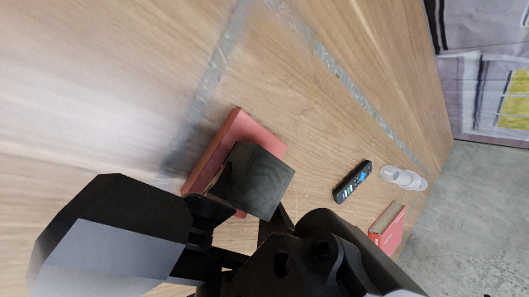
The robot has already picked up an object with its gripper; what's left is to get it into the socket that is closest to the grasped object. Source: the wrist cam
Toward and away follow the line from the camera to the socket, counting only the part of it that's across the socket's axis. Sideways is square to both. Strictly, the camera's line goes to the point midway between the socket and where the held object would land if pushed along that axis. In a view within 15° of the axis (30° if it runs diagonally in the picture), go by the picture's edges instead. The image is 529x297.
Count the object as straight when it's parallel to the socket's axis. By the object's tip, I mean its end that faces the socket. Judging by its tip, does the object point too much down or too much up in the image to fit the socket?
down

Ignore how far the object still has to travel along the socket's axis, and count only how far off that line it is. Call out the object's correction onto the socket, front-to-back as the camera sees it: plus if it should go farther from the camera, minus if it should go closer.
+3.9 mm

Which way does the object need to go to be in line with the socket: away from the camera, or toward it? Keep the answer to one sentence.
It needs to go away from the camera.

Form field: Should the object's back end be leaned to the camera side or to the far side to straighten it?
The back end should be leaned 8.7° to the far side.
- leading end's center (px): (242,172)
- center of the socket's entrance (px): (241,172)
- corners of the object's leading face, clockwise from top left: (237,140), (270,162), (247,201), (210,184)
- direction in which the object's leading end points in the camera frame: [-0.48, -0.09, 0.87]
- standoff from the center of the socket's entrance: 7.7 mm
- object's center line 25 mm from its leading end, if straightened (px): (252,181)
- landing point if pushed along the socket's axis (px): (240,169)
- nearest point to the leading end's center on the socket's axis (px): (244,174)
